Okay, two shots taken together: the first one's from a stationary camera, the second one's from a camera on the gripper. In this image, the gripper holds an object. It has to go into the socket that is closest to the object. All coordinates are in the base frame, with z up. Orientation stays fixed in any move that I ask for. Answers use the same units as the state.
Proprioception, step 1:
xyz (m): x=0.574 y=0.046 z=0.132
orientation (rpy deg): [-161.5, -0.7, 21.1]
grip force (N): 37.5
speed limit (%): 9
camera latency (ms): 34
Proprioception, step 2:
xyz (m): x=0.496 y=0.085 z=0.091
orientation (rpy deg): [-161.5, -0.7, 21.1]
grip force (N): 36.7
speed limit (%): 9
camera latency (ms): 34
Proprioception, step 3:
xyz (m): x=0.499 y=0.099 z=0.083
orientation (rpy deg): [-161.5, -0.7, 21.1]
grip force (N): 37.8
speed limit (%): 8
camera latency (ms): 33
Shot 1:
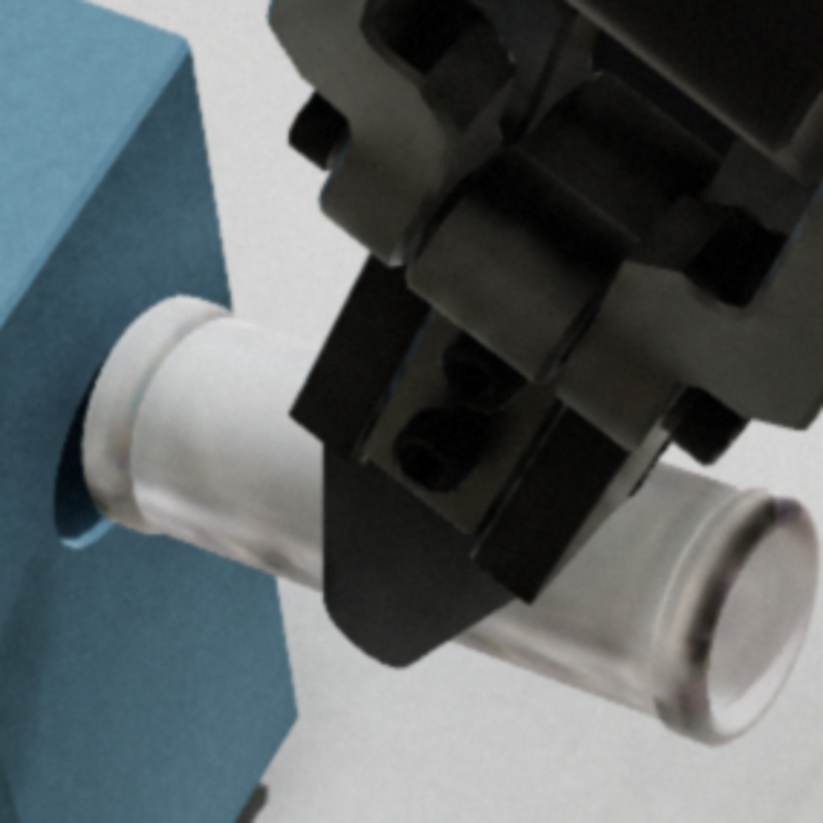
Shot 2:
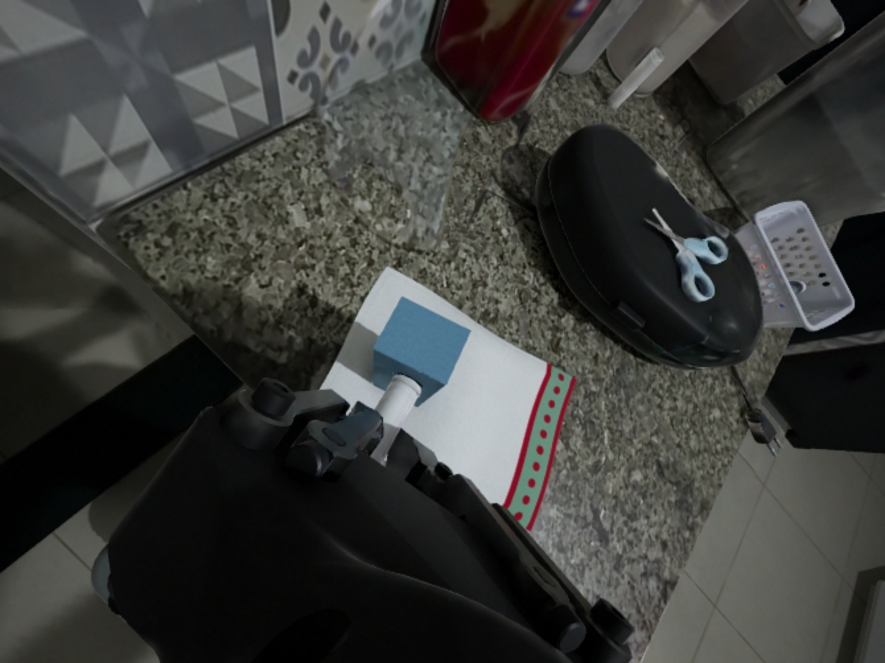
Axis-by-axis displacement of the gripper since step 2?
x=0.003 y=0.014 z=-0.008
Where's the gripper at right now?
x=0.499 y=0.099 z=0.083
